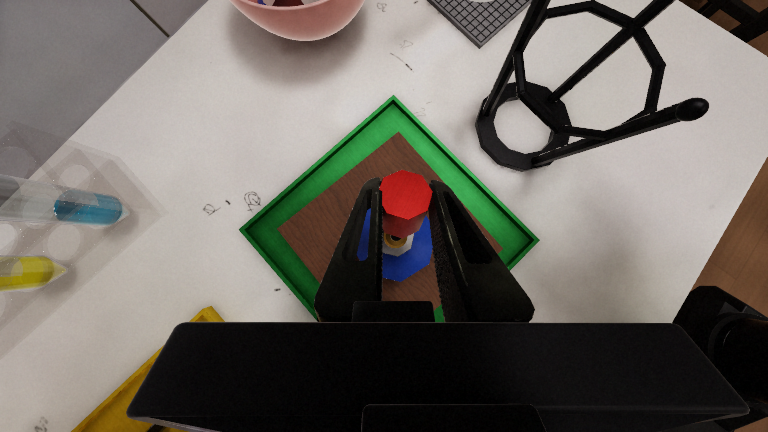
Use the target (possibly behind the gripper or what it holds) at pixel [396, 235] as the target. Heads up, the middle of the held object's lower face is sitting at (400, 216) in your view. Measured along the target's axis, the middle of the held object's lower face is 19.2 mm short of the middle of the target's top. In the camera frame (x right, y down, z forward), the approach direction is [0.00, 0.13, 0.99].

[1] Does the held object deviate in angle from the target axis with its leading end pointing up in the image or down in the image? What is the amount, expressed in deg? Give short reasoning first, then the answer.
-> Leading end at (400, 216)
20 mm back along its center line: (403, 200)
If it were straight, that would be at (402, 211)
The difference has a component of 11.1 px up in the image
At about 2.07 px/mm, that's 11.1 / 2.07 = 5.4 mm
Its back end leans asin(5.4 / 20) = 16° that way, so its leading end points down in the image
Answer: 16° down

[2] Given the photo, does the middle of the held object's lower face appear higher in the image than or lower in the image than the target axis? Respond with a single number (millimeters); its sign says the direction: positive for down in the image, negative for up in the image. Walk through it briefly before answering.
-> Leading end at (400, 216), target at (396, 235)
Gap along the axis ≈ 19.2 mm
Pushed straight on, it lands at (398, 220)
Its miss has a component of 15.2 px up in the image
Scale that way ≈ 1.59 px/mm
Offset = 15.2 / 1.59 = 9.6 mm
Answer: -9.6

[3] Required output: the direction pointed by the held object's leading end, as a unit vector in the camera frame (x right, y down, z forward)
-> [-0.02, 0.39, 0.92]
